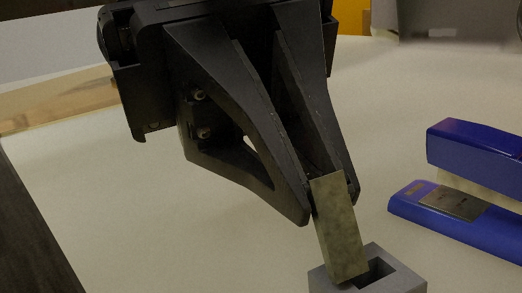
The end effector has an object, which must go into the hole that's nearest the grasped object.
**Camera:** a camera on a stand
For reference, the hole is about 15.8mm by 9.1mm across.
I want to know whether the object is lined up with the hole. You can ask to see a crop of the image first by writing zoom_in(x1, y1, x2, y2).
zoom_in(250, 103, 440, 293)
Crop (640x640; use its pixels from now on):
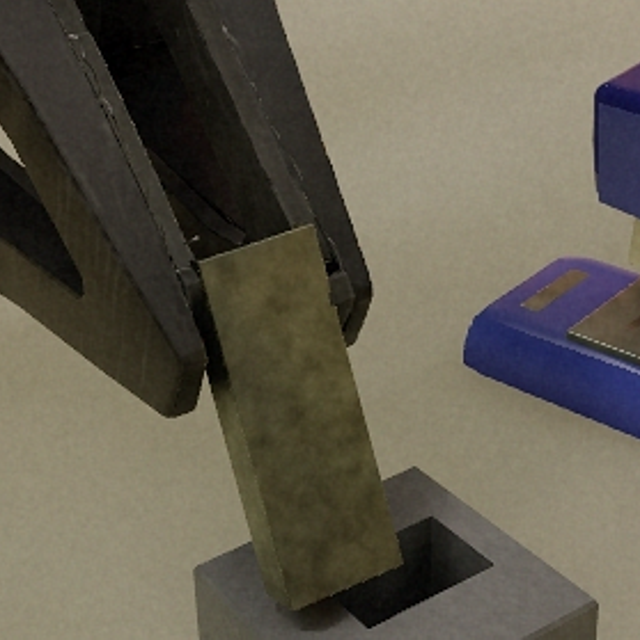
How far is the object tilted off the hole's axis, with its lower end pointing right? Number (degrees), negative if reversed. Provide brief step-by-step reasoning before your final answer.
Lower end at (335, 579)
30 mm back along its center line: (254, 281)
If it were straight, that would be at (326, 309)
The difference has a component of 76.2 px left
At about 11.21 px/mm, that's 76.2 / 11.21 = 6.8 mm
Its back end leans asin(6.8 / 30) = 13° that way, so its lower end points right
Answer: 13
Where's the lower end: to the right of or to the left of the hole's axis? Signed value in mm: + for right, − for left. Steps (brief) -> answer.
Lower end at (335, 579), hole at (401, 569)
Gap along the axis ≈ 3.2 mm
Pushed straight in, it lands at (335, 604)
Its miss has a component of 66.5 px left
Scale that way ≈ 10.53 px/mm
Offset = 66.5 / 10.53 = 6.3 mm
Answer: -6.3
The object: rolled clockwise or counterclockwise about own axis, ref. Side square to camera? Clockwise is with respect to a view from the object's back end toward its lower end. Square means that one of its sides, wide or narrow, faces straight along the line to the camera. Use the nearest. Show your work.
Across its lower end, its midline runs from (279, 602) to (389, 556)
Square to the camera, that would run from (272, 592) to (398, 565)
So it's rolled about 24° counterclockwise
Answer: counterclockwise
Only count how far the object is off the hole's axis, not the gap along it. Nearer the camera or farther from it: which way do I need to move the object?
Farther from it.
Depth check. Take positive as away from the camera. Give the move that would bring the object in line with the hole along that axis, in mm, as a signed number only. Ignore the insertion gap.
+5.5
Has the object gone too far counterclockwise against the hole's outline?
No
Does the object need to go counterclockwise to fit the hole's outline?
Yes
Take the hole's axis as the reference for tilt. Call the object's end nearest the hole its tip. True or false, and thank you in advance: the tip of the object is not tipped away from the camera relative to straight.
True
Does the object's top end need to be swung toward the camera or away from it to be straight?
The top end needs to be swung toward the camera.
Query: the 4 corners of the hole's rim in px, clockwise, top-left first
(308, 574), (431, 515), (495, 564), (368, 629)
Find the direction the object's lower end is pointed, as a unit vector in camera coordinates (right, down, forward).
[0.27, 0.96, 0.07]
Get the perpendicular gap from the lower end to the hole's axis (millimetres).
8.3 mm
